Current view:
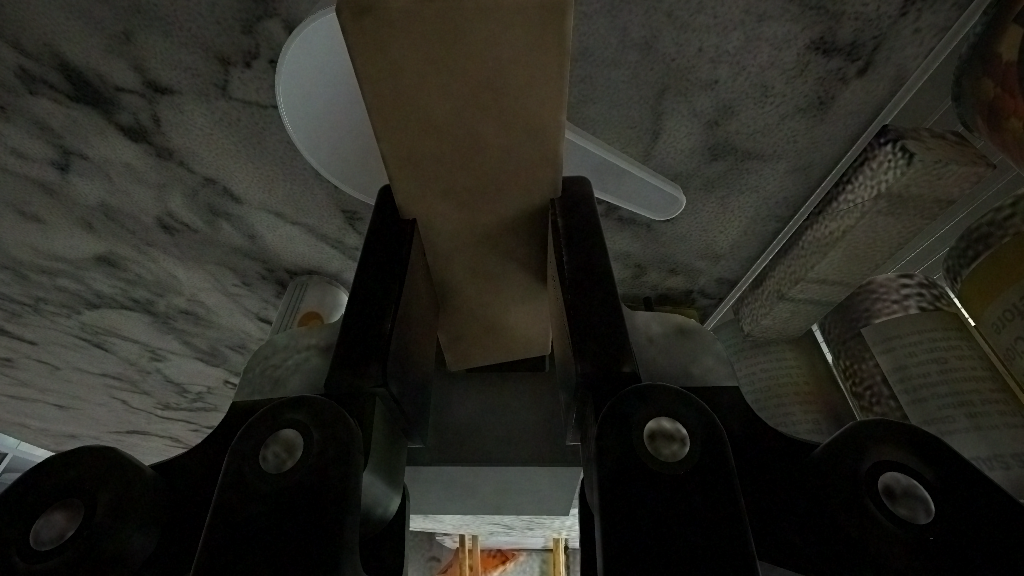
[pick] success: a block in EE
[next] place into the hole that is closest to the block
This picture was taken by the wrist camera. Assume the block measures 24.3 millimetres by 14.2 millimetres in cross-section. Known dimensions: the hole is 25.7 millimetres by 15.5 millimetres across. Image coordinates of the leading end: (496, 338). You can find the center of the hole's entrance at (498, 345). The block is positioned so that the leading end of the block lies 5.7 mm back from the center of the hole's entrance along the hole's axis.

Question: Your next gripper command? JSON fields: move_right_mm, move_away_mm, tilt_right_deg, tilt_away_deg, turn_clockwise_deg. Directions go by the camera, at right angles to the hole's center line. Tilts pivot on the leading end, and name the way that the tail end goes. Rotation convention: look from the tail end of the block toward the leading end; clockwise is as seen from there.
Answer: {"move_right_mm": 0.2, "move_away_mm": 1.6, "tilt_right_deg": -1, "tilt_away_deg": -1, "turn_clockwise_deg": 11}

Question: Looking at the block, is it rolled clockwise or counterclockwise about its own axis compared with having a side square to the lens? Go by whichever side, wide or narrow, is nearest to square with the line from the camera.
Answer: Counterclockwise

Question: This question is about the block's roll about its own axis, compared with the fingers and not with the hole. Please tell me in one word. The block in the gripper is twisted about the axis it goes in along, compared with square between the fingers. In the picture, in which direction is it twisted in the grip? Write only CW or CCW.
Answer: CCW
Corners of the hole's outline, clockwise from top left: (451, 320), (546, 319), (549, 372), (445, 372)
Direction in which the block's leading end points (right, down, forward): [0.04, 0.62, 0.78]
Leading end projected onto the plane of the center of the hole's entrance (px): (497, 350)
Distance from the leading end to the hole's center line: 2 mm
